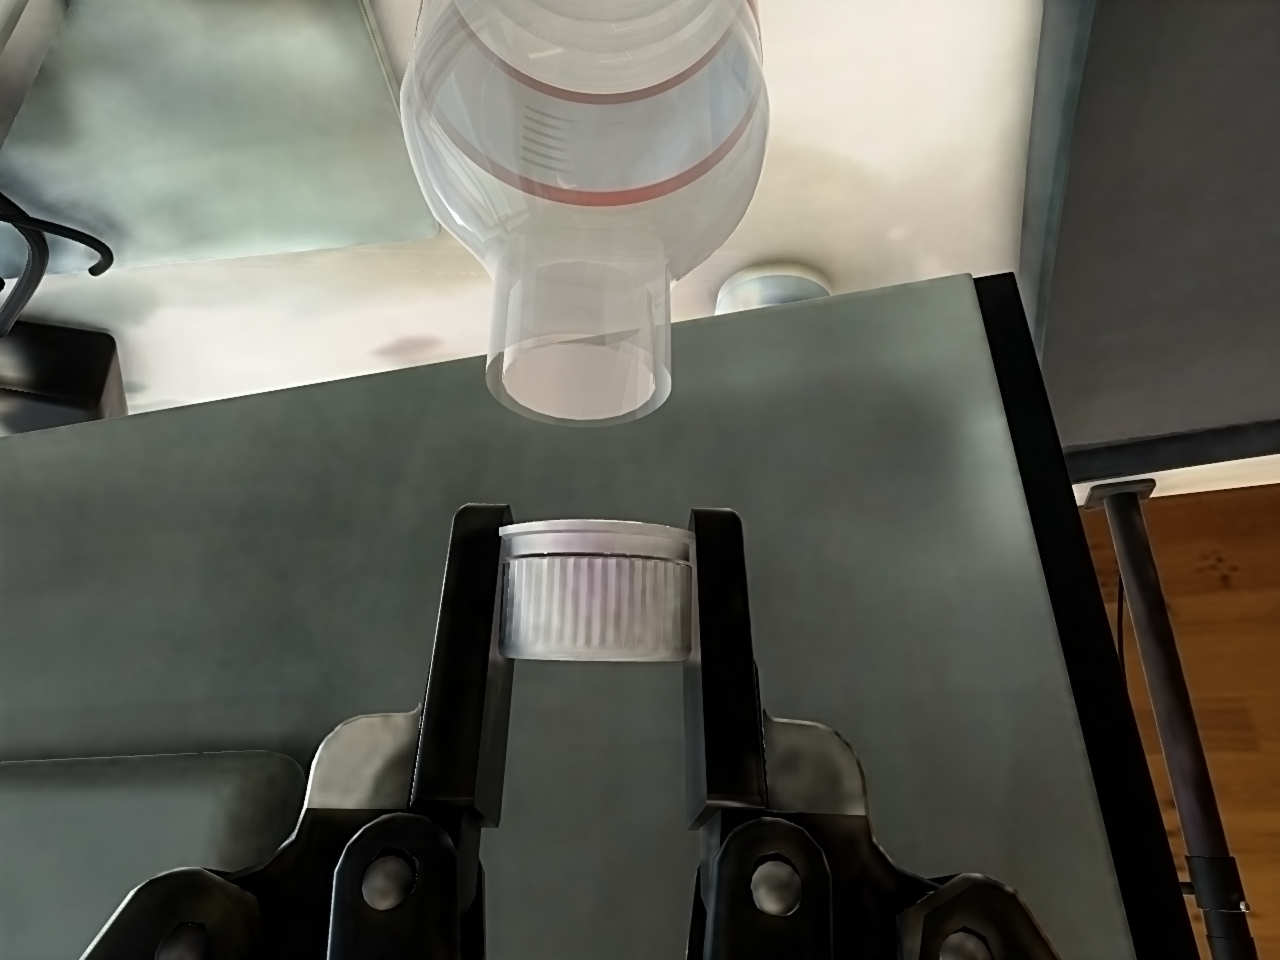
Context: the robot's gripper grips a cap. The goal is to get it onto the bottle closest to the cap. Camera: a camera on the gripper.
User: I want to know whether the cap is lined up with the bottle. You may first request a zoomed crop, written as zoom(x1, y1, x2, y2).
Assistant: zoom(340, 240, 870, 770)
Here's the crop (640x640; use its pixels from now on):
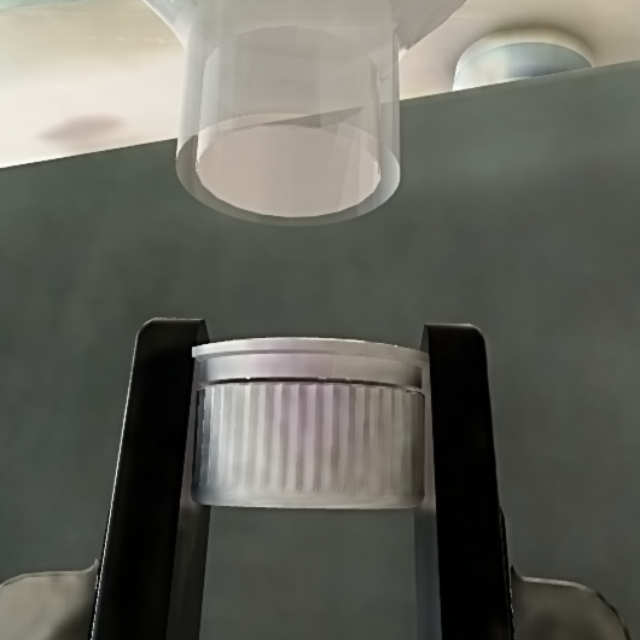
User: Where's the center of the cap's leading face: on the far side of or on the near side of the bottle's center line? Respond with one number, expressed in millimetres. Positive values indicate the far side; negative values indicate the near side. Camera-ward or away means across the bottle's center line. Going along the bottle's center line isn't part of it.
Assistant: -0.4
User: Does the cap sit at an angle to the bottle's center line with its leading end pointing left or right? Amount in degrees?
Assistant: 0°
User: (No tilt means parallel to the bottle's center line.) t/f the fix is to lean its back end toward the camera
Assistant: true
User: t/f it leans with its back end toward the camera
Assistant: false
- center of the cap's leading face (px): [311, 353]
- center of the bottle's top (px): [288, 175]
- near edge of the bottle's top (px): [289, 124]
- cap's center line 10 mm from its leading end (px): [308, 444]
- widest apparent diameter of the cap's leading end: 249 px
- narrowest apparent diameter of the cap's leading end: 33 px
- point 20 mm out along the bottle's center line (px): [283, 331]
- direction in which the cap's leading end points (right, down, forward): [0.02, -0.98, 0.20]
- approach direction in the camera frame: [0.00, -0.92, 0.39]
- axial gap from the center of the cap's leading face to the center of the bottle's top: 22.7 mm
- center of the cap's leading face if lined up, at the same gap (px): [282, 353]
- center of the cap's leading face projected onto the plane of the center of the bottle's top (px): [315, 174]
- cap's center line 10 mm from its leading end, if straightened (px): [309, 441]
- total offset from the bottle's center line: 3.2 mm
